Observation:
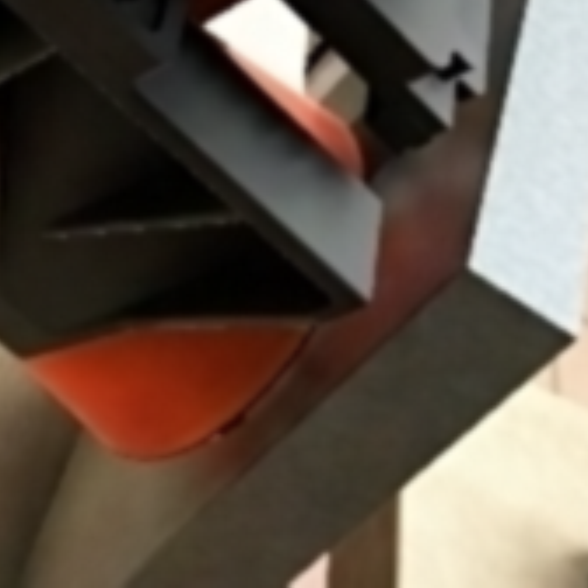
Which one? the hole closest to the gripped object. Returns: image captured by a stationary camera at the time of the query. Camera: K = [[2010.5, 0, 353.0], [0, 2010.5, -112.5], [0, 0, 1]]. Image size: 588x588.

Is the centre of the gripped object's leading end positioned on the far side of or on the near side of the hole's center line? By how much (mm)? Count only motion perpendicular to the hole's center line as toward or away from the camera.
Unclear from this view: somewhere between 10.0 mm to the near side and 2.0 mm to the far side. A closer look or another angle would help.
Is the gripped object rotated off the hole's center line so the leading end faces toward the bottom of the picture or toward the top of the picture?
down
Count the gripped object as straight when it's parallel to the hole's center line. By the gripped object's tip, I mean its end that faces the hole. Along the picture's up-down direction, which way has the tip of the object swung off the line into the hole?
Downward
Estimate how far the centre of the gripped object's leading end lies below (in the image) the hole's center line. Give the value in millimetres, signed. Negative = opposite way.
12.0
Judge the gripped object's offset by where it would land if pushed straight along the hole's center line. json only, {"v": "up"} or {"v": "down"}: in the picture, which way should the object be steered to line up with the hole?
{"v": "up"}
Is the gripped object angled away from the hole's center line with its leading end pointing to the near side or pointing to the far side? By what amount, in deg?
17° to the far side
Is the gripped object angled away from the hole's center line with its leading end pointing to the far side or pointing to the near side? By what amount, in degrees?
17° to the far side
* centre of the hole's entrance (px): (307, 255)
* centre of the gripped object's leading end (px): (223, 279)
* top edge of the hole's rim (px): (414, 80)
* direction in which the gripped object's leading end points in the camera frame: [0.69, 0.58, 0.43]
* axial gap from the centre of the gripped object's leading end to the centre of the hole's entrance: 11.4 mm
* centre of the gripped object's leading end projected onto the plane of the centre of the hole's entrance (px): (273, 310)
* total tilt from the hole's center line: 17°
